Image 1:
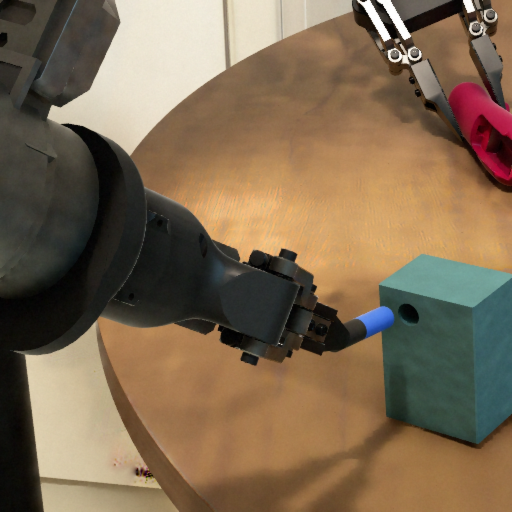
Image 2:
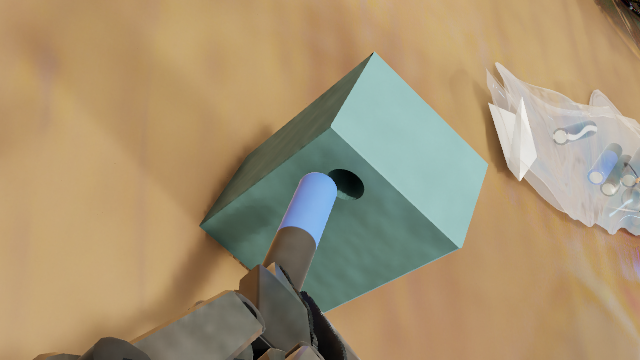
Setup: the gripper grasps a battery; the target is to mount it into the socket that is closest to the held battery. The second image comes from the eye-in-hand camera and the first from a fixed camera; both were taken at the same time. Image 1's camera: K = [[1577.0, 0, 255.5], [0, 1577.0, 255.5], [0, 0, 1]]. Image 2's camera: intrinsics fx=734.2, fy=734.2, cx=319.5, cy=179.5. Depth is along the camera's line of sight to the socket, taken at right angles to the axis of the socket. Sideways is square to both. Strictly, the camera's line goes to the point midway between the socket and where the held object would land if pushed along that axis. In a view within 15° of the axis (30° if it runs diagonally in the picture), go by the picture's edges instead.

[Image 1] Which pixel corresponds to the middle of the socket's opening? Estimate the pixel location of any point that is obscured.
(408, 314)
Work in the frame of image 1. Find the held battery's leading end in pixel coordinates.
(386, 316)
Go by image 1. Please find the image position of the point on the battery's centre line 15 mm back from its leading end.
(368, 324)
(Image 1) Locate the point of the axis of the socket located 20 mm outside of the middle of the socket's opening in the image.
(384, 332)
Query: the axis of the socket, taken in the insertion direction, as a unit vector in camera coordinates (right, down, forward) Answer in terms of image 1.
[0.61, -0.37, 0.70]
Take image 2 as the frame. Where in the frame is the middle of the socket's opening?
(344, 184)
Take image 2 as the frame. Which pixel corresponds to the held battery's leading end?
(319, 185)
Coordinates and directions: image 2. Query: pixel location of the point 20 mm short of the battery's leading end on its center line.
(300, 231)
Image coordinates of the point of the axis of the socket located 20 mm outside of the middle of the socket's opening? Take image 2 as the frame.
(319, 234)
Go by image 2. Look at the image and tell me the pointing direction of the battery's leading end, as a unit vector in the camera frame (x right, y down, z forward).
[0.24, -0.56, 0.79]
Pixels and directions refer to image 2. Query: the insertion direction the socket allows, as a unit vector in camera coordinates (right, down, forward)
[0.35, -0.63, 0.69]
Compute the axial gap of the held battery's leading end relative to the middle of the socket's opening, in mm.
8
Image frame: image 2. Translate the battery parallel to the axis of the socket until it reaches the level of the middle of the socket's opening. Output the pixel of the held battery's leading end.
(329, 166)
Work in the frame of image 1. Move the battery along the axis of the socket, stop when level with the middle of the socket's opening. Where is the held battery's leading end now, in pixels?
(395, 309)
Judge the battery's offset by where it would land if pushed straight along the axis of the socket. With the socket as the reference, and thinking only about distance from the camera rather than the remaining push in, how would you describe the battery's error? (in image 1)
Further from the camera than the target
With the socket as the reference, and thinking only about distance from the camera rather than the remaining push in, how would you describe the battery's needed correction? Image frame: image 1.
Closer to the camera
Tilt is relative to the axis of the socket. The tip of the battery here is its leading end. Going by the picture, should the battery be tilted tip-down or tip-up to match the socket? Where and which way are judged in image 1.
tip-up
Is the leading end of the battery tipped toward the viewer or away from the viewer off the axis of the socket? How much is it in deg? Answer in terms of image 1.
7.1 deg away
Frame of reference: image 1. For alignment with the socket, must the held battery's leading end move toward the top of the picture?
No
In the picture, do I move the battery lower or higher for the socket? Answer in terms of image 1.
Move it lower in the picture.
